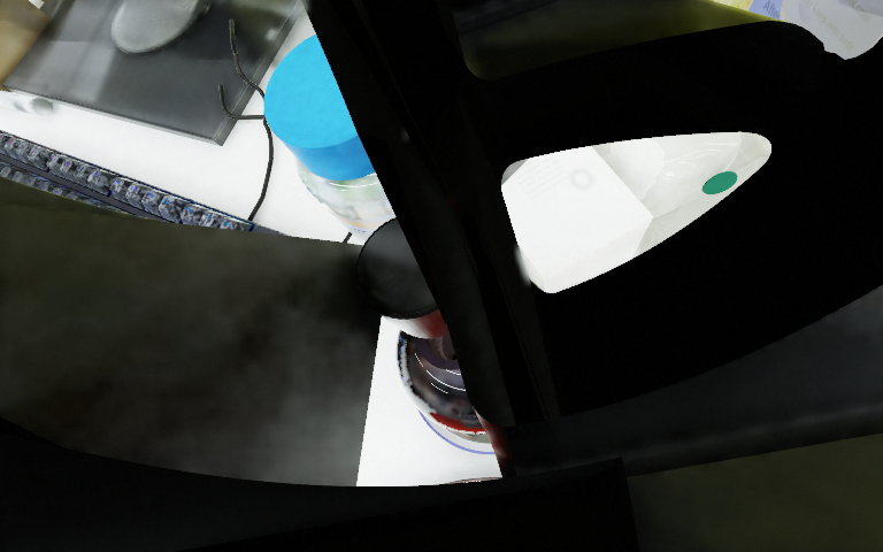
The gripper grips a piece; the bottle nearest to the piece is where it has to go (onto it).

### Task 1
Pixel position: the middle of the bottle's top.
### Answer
(452, 330)
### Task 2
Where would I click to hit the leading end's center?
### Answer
(432, 290)
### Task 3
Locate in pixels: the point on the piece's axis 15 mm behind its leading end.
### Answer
(416, 269)
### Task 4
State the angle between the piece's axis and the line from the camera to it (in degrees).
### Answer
25
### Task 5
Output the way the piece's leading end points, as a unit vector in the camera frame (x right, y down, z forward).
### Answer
[0.24, 0.35, 0.90]
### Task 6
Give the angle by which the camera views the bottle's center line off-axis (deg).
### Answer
16
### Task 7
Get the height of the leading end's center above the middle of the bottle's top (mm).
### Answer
10.4
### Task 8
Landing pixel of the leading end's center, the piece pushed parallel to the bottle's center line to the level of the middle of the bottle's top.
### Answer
(441, 300)
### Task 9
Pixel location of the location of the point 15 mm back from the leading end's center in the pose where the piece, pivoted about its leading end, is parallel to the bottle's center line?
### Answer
(417, 272)
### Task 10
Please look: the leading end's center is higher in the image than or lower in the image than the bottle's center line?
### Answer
Higher
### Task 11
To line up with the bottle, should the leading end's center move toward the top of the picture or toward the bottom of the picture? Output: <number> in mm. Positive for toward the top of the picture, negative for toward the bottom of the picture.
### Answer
-9.1
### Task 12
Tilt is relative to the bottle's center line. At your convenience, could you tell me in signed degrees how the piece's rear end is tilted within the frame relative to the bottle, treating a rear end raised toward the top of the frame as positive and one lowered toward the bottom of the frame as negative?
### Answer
+2°
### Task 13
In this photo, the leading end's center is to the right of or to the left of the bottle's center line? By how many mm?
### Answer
3.2 mm left
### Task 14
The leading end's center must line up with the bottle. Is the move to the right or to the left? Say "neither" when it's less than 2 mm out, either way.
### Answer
Right
